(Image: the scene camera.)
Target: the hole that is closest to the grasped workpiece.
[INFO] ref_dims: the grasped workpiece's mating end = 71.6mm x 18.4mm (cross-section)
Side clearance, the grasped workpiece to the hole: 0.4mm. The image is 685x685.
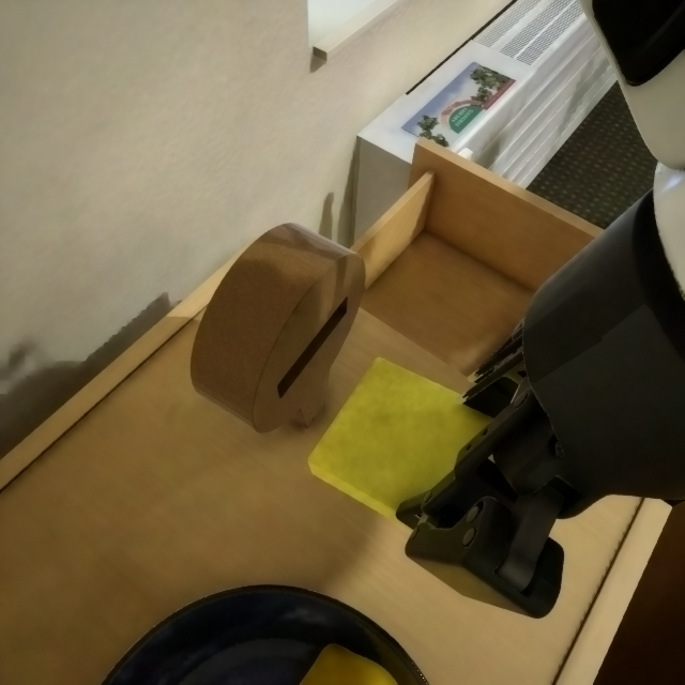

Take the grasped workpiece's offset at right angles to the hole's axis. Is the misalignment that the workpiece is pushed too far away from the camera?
No
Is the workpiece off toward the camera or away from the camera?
toward the camera
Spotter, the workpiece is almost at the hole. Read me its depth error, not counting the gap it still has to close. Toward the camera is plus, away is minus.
+17 mm
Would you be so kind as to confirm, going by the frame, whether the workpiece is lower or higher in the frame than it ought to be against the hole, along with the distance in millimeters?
Lower, 23 mm
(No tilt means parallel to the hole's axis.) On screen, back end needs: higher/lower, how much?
Lower, 4°
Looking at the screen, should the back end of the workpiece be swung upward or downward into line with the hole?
downward
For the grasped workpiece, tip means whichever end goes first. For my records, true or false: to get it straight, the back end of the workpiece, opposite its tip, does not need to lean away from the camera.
False
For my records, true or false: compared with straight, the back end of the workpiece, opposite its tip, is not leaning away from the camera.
True
